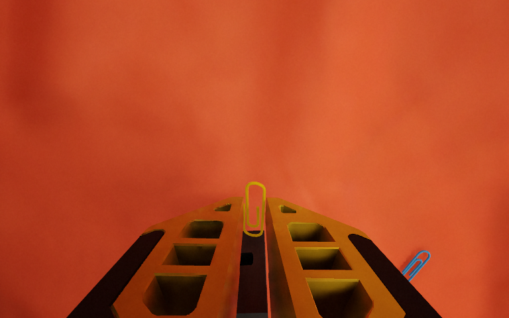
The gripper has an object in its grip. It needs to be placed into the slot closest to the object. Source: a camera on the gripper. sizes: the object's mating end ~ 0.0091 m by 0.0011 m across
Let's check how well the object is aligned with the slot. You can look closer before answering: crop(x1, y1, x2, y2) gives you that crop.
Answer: crop(170, 150, 300, 280)
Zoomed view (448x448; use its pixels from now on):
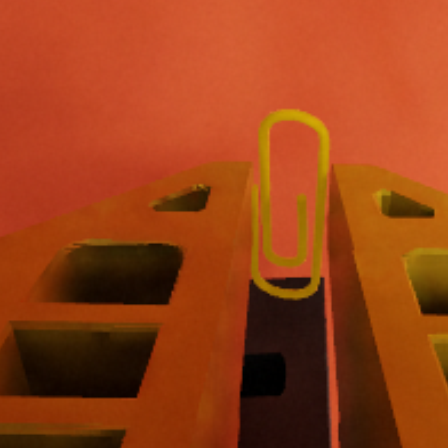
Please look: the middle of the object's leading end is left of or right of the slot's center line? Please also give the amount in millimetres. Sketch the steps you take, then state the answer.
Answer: Leading end at [284, 296], slot at [235, 375]
Gap along the axis ≈ 15.7 mm
Pushed straight in, it lands at [291, 358]
Its miss has a component of 57.4 px right
Scale that way ≈ 7.09 px/mm
Offset = 57.4 / 7.09 = 8.1 mm
=> 8.1 mm right
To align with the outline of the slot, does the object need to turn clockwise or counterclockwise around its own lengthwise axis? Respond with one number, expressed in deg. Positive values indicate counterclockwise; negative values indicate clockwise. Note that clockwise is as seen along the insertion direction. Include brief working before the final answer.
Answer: Across its leading end, its midline runs from [260, 292] to [309, 300]
Matched to the slot, that would run from [259, 296] to [309, 296]
So it's rolled about 10° clockwise
=> 10
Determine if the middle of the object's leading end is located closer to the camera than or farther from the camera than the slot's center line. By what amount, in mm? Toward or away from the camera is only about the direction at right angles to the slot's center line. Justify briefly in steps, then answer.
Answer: Leading end at [284, 296], slot at [235, 375]
Gap along the axis ≈ 15.7 mm
Pushed straight in, it lands at [291, 358]
Its miss has a component of 7.1 px farther from the camera
Scale that way ≈ 6.63 px/mm
Offset = 7.1 / 6.63 = 1.1 mm
=> 1.1 mm farther
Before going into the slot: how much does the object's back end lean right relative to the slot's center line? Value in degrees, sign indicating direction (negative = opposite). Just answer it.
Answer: 3
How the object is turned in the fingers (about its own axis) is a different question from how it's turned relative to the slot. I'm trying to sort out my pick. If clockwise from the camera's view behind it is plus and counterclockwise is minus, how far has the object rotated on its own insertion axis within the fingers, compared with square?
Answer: 10°
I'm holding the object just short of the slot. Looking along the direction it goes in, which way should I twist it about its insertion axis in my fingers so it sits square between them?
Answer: Counterclockwise
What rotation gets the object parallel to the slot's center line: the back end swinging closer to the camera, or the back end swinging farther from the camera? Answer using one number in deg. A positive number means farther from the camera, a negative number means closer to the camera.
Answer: 1
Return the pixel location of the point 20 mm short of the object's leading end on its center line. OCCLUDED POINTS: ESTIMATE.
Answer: [285, 200]
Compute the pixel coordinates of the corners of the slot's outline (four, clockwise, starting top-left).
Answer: [187, 355], [286, 352], [286, 395], [183, 399]
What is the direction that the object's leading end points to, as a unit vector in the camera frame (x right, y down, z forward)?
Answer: [-0.01, 0.76, 0.65]
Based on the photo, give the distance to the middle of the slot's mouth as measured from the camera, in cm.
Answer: 12.7 cm
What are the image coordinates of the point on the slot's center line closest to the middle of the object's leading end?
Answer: [224, 314]
